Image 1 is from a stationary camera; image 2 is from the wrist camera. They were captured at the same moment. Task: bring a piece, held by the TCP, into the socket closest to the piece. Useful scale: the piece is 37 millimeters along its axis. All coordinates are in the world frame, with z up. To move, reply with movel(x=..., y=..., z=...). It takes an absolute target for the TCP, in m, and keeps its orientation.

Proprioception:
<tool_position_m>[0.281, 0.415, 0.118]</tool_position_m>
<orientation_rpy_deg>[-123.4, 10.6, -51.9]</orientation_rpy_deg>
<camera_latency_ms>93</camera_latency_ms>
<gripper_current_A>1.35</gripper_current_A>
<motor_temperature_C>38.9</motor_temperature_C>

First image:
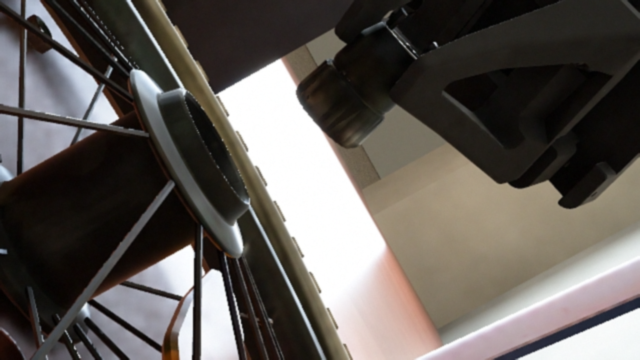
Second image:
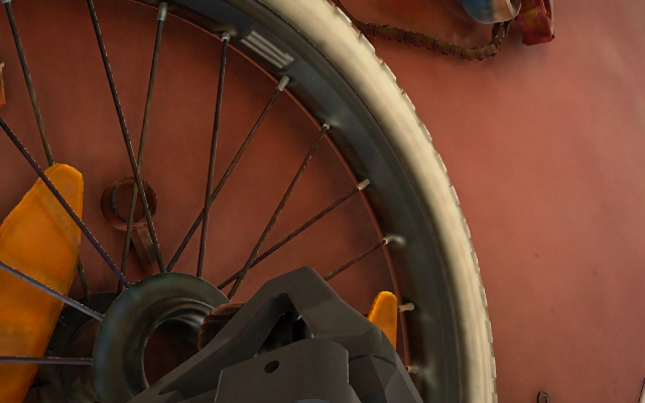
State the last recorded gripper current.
1.35 A
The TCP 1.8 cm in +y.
movel(x=0.281, y=0.433, z=0.118)
